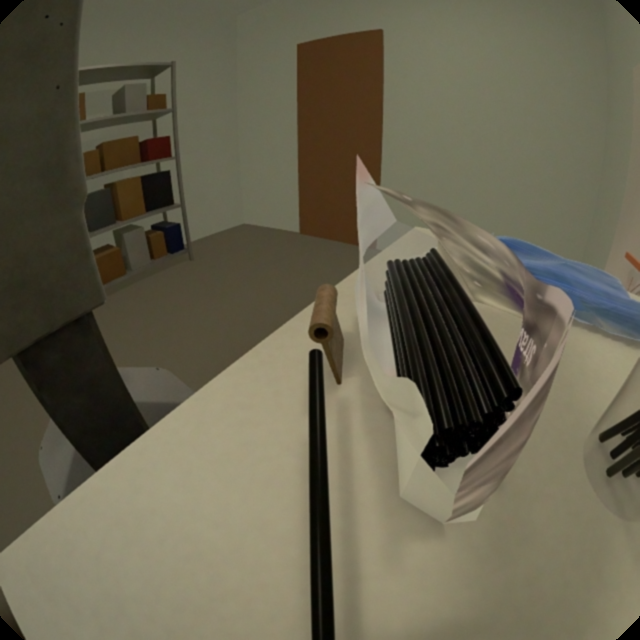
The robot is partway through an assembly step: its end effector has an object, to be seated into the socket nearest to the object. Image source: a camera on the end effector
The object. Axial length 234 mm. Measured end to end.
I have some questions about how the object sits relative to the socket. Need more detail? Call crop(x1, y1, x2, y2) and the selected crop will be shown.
crop(280, 300, 380, 400)
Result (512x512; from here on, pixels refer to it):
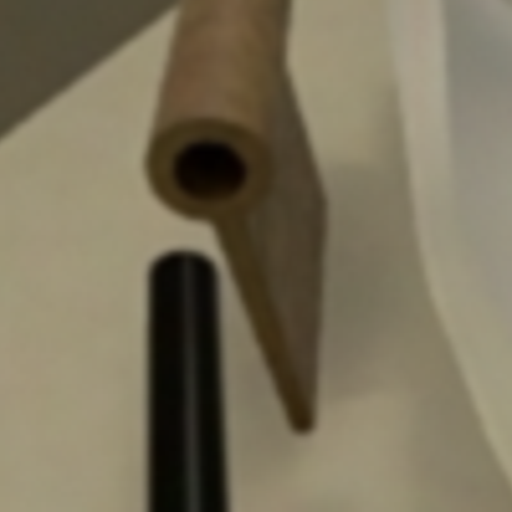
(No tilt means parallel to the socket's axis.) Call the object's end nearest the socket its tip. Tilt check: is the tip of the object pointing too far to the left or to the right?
left
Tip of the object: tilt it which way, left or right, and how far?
8° to the right
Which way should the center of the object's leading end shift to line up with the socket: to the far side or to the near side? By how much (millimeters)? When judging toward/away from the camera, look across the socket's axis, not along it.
1.4 mm to the far side
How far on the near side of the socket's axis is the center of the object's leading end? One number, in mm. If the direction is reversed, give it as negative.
1.4
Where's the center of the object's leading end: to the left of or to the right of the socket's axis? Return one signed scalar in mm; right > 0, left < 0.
-1.1
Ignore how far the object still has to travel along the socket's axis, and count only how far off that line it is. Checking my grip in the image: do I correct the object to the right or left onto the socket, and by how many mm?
Right, 1.1 mm
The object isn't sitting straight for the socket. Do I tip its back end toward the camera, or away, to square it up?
Toward
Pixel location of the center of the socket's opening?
(209, 171)
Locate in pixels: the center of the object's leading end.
(183, 275)
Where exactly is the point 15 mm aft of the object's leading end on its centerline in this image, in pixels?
(185, 368)
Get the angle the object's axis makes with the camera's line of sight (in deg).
44
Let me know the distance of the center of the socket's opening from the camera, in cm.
20.5 cm
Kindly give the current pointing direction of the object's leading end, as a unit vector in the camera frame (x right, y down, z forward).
[-0.03, -0.61, 0.79]
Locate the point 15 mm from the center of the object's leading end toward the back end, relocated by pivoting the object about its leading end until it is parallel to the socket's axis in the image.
(169, 359)
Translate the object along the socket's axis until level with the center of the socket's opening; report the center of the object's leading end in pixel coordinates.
(202, 161)
